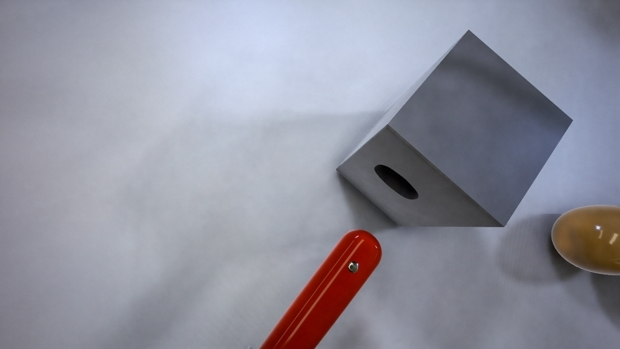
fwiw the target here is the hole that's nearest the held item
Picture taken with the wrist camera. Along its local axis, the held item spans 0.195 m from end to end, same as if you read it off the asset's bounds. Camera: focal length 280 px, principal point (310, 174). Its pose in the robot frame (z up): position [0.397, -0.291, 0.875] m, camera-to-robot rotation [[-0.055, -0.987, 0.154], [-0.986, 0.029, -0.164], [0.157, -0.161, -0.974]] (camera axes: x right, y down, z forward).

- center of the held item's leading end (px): (371, 234)
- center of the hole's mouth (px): (395, 182)
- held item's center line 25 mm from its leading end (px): (337, 280)
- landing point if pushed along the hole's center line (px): (408, 187)
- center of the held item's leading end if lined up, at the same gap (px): (359, 227)
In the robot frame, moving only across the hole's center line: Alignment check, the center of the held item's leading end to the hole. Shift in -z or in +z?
-z
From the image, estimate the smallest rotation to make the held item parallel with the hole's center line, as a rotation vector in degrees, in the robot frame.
[0, 0, -1]
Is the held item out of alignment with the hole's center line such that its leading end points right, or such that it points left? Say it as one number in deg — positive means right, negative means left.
-1
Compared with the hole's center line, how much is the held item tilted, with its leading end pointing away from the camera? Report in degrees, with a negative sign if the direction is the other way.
0
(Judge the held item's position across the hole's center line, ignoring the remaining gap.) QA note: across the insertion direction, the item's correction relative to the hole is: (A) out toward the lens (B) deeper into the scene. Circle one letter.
B
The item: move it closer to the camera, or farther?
Farther
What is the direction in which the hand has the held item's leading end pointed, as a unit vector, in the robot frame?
[0.72, -0.69, 0.01]
